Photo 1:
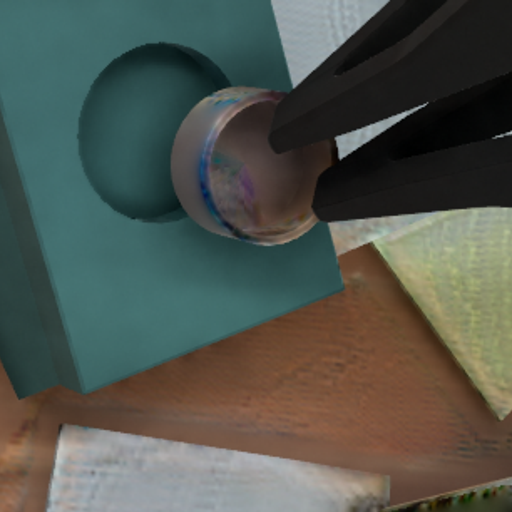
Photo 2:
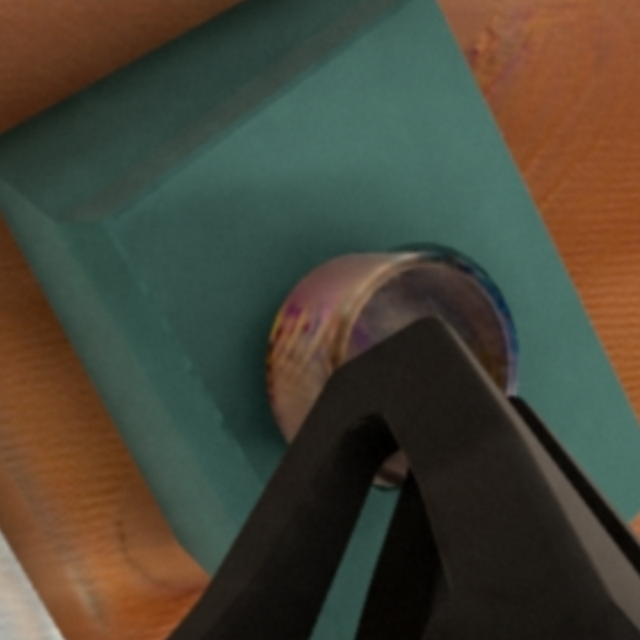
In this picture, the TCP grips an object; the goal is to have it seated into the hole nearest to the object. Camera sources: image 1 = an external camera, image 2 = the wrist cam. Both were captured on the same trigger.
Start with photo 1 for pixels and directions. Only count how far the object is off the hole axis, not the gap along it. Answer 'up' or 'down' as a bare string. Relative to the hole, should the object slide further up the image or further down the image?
up
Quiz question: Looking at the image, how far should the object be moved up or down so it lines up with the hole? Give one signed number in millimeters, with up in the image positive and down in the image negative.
+2.4 mm
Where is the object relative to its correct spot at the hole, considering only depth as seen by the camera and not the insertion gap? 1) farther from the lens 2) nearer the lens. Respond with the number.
1
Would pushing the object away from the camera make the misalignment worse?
Yes
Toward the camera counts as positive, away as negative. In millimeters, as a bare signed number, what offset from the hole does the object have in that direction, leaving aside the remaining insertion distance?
-13.4
